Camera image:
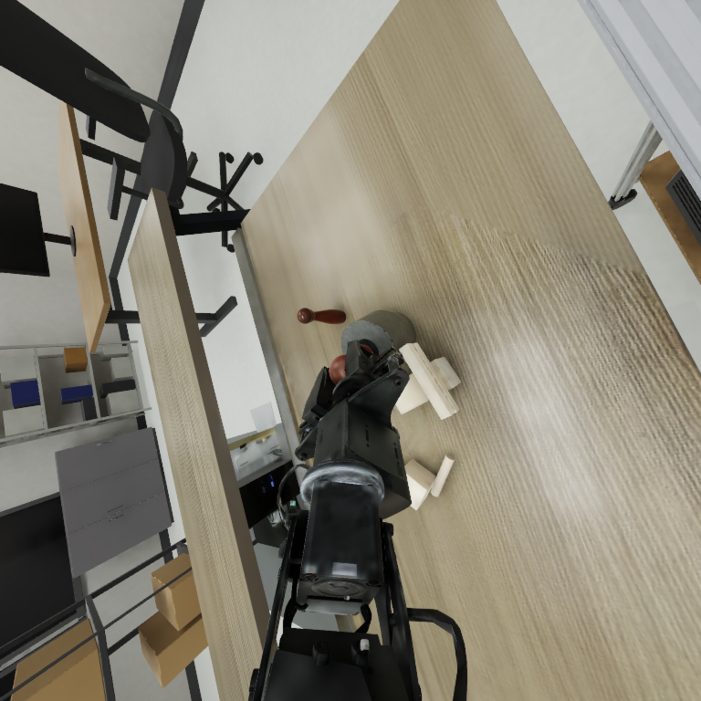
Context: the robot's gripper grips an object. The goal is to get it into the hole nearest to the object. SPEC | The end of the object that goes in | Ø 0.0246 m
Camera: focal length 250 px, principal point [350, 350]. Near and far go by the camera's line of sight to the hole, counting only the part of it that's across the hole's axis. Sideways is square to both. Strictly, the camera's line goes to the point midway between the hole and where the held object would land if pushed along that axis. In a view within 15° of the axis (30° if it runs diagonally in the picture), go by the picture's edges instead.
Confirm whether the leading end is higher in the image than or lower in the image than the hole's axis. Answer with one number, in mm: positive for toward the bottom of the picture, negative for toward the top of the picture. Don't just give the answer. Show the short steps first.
Leading end at [362, 355], hole at [366, 351]
Gap along the axis ≈ 6.9 mm
Pushed straight in, it lands at [366, 352]
Its miss has a component of 0.8 px toward the bottom of the picture
Scale that way ≈ 1.01 px/mm
Offset = 0.8 / 1.01 = 0.8 mm
Answer: 0.8

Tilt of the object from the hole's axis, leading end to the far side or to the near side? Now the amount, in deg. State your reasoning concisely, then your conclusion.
Leading end at [362, 355]
50 mm back along its center line: [344, 372]
If it were straight, that would be at [332, 380]
The difference has a component of 12.7 px to the near side
At about 0.83 px/mm, that's 12.7 / 0.83 = 15.3 mm
Its back end leans asin(15.3 / 50) = 18° that way, so its leading end points to the far side
Answer: 18 degrees to the far side
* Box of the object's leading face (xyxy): [351, 344, 374, 366]
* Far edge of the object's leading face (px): [354, 362]
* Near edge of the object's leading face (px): [371, 348]
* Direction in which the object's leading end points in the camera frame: [0.33, -0.25, 0.91]
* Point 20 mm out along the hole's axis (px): [356, 360]
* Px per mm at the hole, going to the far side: 0.8
